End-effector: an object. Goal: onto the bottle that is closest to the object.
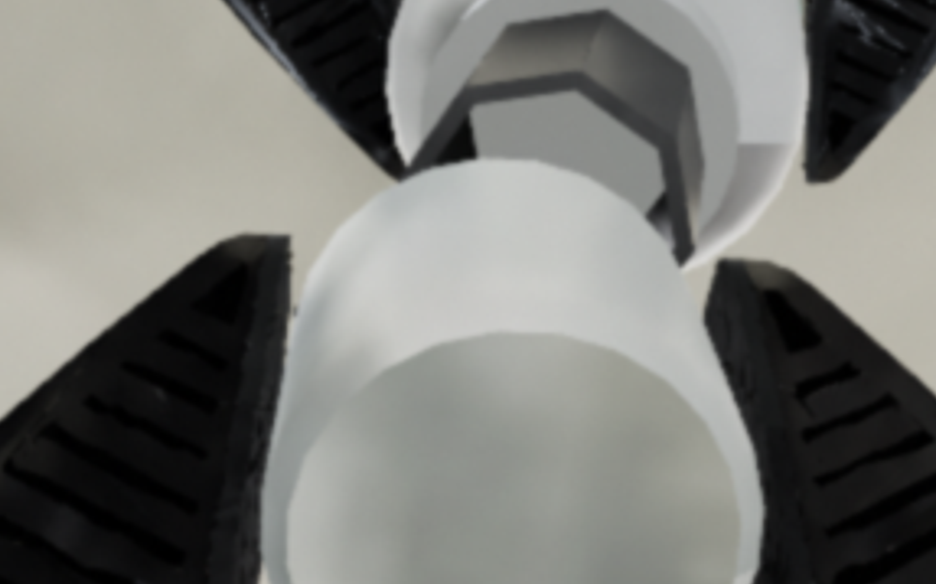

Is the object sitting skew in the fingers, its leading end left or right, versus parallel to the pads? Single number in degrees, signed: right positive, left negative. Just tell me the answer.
0.0

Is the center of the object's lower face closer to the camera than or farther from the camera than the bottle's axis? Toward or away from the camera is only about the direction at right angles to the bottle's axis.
farther

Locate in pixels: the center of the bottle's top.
[545, 214]

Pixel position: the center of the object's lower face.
[496, 353]

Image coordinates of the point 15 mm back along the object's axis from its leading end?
[505, 450]

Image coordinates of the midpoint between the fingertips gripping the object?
[503, 269]

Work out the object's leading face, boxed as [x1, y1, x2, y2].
[291, 158, 699, 537]

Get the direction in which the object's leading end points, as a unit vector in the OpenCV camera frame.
[-0.05, -0.28, 0.96]

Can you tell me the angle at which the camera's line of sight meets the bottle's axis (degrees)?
17.8

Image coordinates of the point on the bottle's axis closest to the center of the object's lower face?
[524, 268]

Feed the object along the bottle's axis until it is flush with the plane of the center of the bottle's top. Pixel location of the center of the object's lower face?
[519, 292]
